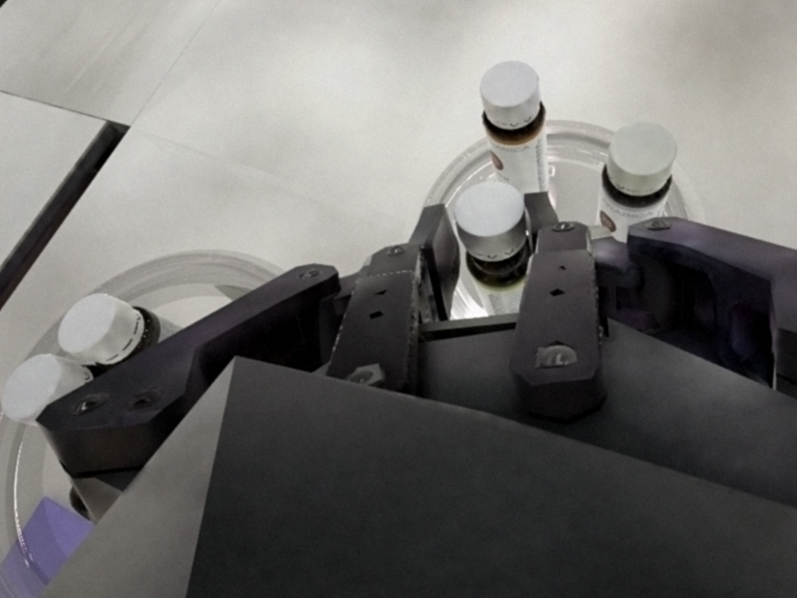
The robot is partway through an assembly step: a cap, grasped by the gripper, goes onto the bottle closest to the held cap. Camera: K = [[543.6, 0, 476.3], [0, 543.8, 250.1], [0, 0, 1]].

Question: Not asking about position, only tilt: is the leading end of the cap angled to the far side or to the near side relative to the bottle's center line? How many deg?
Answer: 10° to the near side
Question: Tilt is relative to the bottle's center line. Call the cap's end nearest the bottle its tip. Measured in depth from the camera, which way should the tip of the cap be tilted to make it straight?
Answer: Away from the camera
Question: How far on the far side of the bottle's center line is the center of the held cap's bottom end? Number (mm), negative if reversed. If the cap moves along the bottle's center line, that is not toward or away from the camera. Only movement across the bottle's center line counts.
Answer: -0.2
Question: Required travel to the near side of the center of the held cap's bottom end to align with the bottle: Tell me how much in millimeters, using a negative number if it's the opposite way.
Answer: -0.2
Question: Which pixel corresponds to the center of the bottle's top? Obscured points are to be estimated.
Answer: (496, 242)
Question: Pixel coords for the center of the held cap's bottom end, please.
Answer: (494, 234)
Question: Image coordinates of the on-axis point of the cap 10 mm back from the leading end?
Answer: (490, 214)
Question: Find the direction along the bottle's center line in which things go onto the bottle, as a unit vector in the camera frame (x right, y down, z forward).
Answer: [0.15, 0.41, 0.90]
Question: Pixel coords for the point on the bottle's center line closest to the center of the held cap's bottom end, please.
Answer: (494, 233)
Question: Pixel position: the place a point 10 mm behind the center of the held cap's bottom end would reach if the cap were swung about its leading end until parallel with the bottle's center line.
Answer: (490, 219)
